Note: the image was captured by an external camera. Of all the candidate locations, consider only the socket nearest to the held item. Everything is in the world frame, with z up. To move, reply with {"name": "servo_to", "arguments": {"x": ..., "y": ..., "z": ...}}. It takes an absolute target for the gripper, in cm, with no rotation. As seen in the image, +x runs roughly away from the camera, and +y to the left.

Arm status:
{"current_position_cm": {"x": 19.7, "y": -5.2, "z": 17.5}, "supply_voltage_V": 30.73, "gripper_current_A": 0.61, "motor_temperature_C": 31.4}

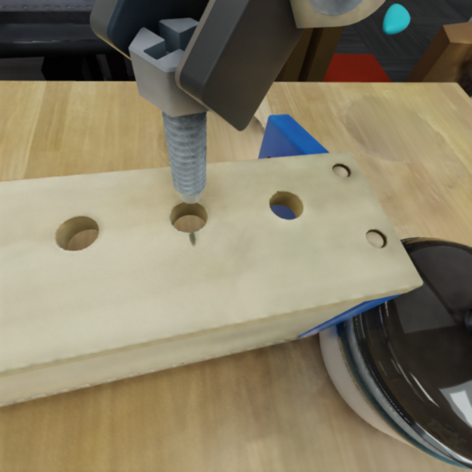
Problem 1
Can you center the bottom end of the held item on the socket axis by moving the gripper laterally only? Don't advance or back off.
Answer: {"name": "servo_to", "arguments": {"x": 19.5, "y": -5.1, "z": 17.5}}
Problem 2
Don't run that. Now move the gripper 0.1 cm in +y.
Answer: {"name": "servo_to", "arguments": {"x": 19.7, "y": -5.1, "z": 17.5}}
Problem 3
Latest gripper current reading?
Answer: 0.61 A
